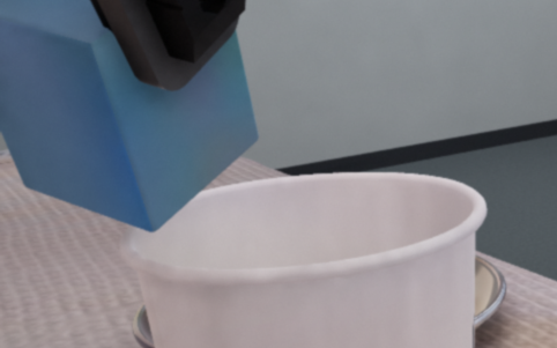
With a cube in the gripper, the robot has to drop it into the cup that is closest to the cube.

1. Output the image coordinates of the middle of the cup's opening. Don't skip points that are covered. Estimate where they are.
(299, 218)
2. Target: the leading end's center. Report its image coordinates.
(145, 164)
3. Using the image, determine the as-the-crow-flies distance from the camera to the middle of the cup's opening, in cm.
19.1 cm
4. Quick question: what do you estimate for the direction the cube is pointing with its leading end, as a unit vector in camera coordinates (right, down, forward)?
[0.05, 0.75, 0.67]
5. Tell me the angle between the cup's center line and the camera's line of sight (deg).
76 deg
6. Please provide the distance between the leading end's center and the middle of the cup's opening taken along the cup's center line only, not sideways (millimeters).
14.1 mm
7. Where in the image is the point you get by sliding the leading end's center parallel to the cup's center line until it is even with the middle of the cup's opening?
(156, 234)
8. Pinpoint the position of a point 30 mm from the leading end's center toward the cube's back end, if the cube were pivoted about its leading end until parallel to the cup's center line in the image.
(119, 4)
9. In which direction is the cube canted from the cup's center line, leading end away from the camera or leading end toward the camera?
Away
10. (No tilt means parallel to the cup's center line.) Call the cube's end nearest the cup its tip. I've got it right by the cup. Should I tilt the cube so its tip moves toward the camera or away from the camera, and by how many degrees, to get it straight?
Tip toward the camera, 25°
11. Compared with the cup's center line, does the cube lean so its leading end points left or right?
Right
